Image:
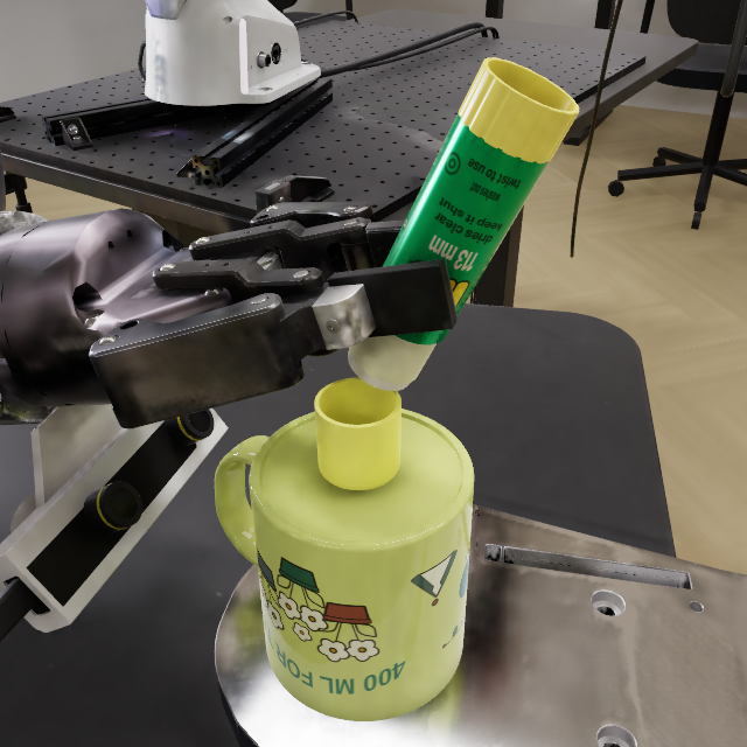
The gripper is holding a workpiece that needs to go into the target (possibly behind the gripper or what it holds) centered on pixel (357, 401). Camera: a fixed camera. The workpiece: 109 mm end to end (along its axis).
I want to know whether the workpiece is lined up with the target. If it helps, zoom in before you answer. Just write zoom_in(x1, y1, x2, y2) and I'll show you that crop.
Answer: zoom_in(220, 20, 680, 480)
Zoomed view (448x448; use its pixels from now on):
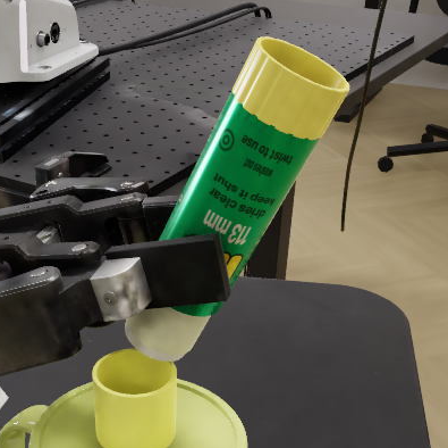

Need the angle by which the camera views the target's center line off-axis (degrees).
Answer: 55°

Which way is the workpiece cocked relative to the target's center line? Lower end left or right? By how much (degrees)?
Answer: Left, 23°

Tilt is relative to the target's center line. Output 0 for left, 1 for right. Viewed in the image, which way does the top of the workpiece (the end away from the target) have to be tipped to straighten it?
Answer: 0

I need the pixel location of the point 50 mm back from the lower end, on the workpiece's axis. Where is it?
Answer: (213, 230)

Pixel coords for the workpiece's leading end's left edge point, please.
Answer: (123, 328)

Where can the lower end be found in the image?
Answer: (155, 338)

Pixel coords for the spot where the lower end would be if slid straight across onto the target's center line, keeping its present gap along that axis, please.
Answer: (133, 353)

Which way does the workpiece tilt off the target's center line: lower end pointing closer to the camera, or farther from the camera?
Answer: Farther

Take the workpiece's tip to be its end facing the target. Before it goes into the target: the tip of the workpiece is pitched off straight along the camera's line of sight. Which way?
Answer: Away from the lens

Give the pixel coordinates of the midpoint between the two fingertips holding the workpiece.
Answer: (238, 242)

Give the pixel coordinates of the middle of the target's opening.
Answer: (134, 371)

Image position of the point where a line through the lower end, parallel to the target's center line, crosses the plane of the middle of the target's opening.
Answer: (155, 356)

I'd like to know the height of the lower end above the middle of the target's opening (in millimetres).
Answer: 8 mm

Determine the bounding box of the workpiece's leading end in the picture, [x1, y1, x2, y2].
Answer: [123, 315, 185, 362]

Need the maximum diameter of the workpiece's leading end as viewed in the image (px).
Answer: 67 px

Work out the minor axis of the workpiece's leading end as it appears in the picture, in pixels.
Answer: 39 px

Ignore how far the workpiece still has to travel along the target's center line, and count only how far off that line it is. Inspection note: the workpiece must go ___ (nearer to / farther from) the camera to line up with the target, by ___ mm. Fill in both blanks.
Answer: Nearer to, 10 mm

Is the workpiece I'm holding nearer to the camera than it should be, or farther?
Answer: It's farther than it should be.

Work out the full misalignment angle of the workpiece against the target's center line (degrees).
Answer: 24°
